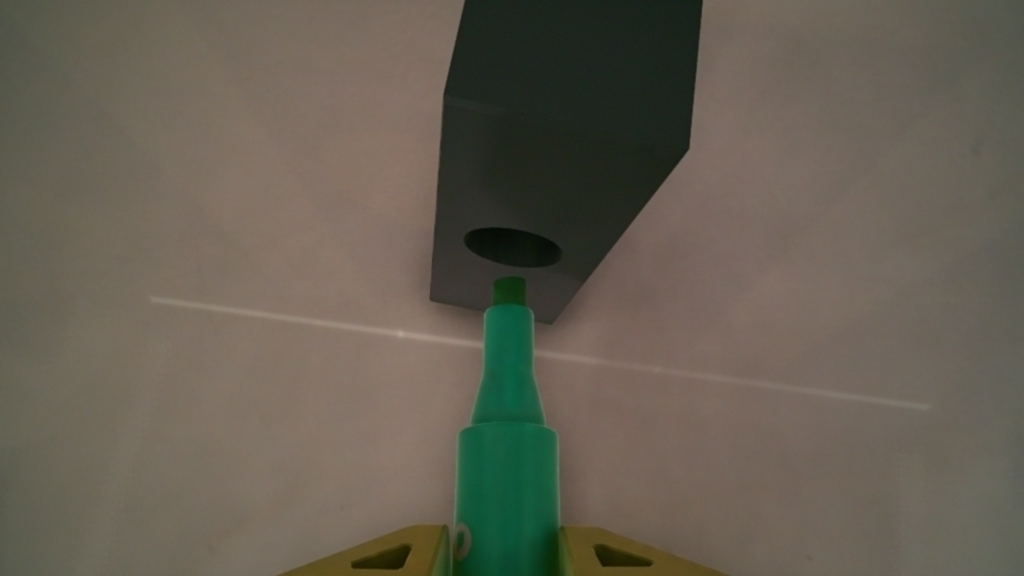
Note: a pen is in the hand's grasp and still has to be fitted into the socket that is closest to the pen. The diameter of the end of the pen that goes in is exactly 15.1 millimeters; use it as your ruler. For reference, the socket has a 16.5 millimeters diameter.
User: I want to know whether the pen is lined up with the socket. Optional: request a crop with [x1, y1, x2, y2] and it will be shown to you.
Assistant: [240, 106, 710, 576]
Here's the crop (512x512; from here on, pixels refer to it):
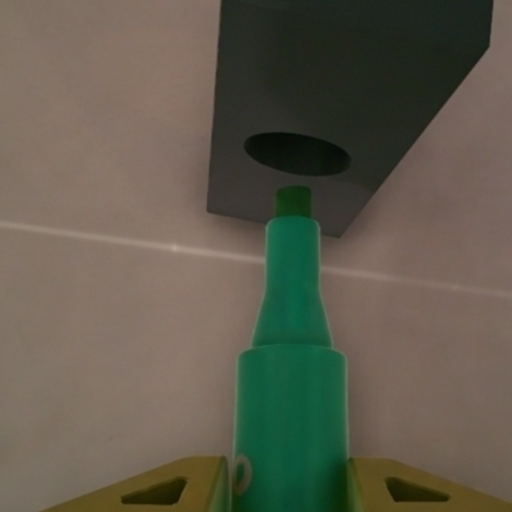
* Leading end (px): (293, 186)
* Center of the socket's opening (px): (297, 155)
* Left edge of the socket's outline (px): (242, 145)
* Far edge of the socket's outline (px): (294, 174)
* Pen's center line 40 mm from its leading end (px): (291, 463)
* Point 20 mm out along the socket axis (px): (274, 285)
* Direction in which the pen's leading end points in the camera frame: [0.01, -0.90, 0.43]
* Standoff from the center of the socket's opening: 3.7 mm
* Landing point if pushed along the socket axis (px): (297, 163)
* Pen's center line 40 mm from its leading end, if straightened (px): (245, 460)

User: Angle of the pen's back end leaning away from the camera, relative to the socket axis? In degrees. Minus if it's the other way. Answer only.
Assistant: -7

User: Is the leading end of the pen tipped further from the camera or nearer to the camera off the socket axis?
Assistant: Further

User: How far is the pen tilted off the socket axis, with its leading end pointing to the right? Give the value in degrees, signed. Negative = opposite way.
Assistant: -8

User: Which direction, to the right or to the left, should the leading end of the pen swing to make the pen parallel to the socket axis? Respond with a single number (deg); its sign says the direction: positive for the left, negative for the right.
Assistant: -8
